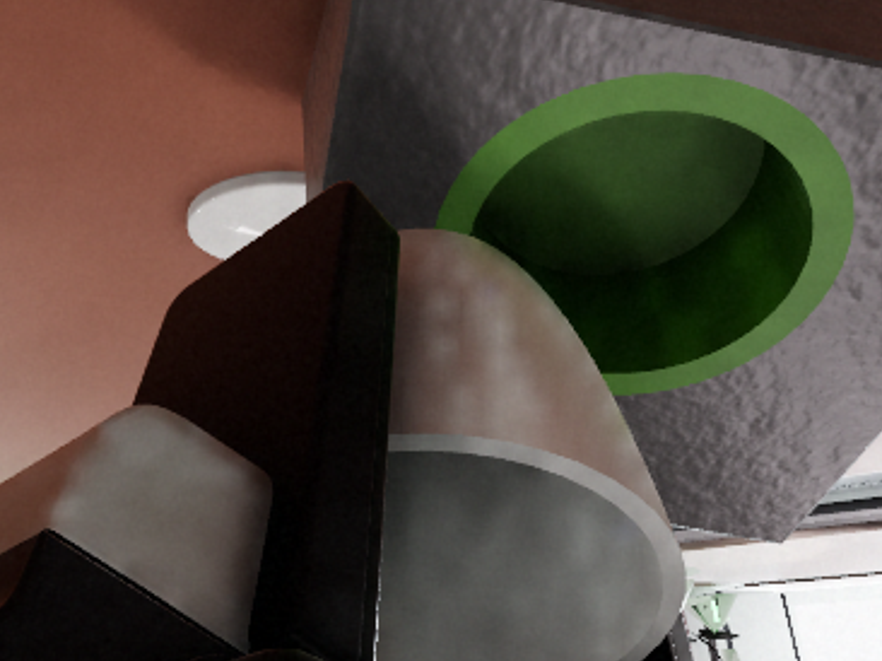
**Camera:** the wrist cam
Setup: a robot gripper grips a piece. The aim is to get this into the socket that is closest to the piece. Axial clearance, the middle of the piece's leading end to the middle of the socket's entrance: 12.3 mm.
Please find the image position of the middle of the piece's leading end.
(422, 320)
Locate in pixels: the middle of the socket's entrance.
(633, 258)
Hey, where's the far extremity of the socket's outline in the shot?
(633, 373)
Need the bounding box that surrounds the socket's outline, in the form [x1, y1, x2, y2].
[467, 111, 812, 373]
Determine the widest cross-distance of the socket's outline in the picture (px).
350 px
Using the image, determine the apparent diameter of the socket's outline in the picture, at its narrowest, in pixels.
257 px
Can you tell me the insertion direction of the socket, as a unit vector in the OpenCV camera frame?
[0.07, -0.65, 0.75]
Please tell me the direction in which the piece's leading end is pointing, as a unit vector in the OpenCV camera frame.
[0.04, -0.63, 0.78]
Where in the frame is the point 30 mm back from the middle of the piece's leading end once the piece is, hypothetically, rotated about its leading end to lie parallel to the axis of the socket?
(410, 547)
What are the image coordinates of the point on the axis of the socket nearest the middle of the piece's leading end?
(650, 326)
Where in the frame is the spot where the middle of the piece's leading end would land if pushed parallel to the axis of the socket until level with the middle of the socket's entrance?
(425, 254)
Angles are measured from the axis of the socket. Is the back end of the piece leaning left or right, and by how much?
Right, 2°
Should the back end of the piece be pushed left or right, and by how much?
Left, 2°
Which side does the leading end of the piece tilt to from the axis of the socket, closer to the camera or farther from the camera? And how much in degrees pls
farther, 1 deg
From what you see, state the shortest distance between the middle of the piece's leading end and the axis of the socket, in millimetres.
26.1 mm
